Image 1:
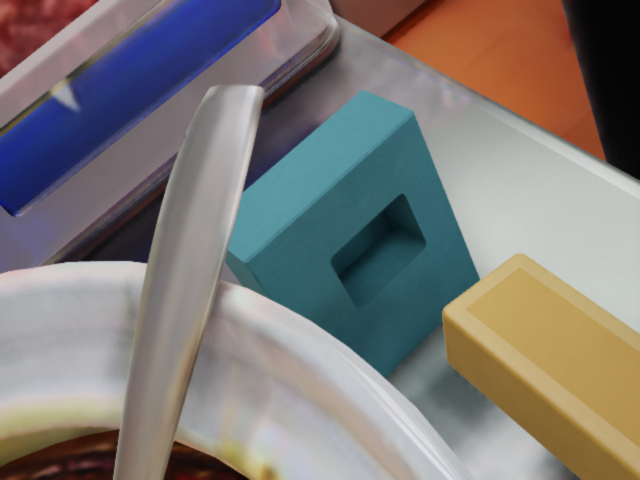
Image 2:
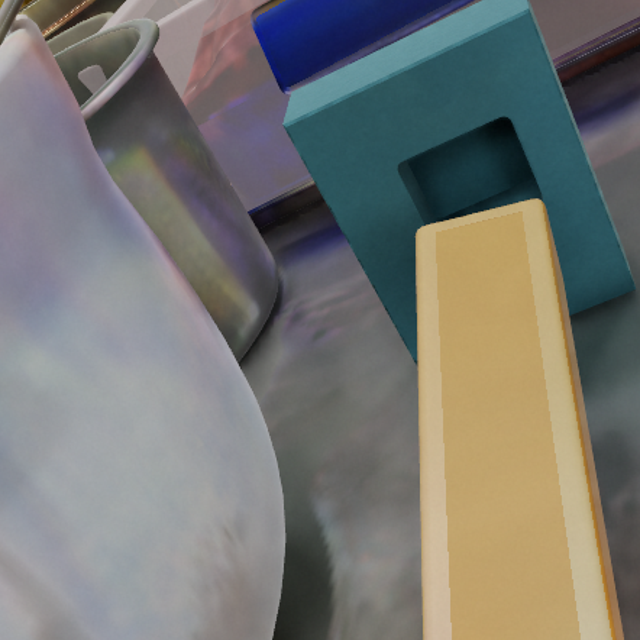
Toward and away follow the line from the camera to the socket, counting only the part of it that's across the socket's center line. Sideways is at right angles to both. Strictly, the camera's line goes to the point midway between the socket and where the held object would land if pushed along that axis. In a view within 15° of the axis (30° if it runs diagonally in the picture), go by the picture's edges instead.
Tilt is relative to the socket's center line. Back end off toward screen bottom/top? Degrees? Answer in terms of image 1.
Toward screen bottom, 6°

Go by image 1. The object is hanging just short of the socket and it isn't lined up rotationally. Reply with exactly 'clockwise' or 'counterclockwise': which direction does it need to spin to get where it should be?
counterclockwise

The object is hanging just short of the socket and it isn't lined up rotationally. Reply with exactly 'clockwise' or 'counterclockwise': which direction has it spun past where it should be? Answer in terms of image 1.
clockwise

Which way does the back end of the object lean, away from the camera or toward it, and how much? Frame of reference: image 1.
Away from the camera, 7 degrees.

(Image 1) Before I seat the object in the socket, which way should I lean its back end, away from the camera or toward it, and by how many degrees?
Toward the camera, by 7 degrees.

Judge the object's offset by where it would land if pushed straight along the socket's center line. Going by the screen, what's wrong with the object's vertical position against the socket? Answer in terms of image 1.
It's high

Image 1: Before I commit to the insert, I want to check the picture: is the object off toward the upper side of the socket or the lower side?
It's off toward the upper side in the picture.

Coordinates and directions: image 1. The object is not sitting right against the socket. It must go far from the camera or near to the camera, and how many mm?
Near to the camera, by 2 mm.

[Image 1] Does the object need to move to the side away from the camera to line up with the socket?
No
